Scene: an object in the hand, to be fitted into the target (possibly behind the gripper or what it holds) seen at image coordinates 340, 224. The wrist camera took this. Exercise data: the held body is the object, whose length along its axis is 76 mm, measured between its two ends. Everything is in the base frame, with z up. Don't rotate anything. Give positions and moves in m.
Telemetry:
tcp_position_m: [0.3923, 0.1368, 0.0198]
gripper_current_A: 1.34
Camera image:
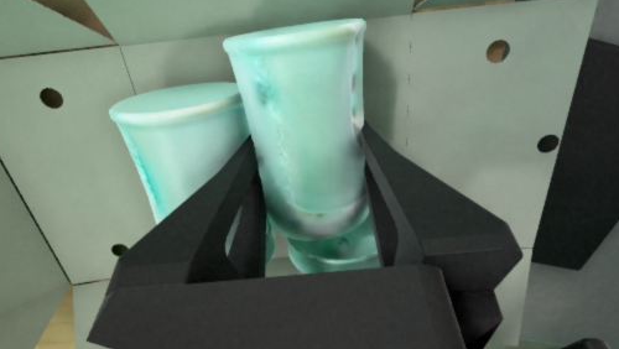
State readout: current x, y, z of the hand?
[0.3923, 0.1368, 0.0198]
